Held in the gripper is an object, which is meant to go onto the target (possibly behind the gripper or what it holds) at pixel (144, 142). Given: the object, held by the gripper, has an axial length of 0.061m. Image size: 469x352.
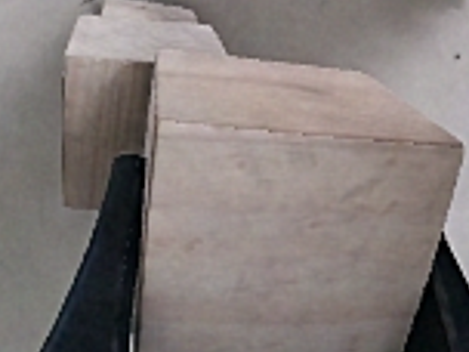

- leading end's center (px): [247, 160]
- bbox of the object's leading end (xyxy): [135, 46, 365, 251]
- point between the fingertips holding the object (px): [270, 188]
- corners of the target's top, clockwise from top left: [63, 55], [236, 68], [216, 216], [61, 210]
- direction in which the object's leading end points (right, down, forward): [-0.21, -0.24, 0.95]
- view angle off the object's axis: 24°

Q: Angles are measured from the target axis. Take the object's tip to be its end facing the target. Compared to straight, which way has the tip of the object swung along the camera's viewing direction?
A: Away from the camera

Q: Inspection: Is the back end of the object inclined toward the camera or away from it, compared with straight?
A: The back end is inclined 6° toward the camera.

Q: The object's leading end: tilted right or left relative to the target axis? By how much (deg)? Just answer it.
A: right, 2°

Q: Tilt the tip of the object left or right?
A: Left

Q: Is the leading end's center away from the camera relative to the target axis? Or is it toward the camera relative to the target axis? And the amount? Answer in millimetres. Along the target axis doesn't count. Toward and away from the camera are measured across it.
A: away, 11 mm

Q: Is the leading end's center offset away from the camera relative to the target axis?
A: yes
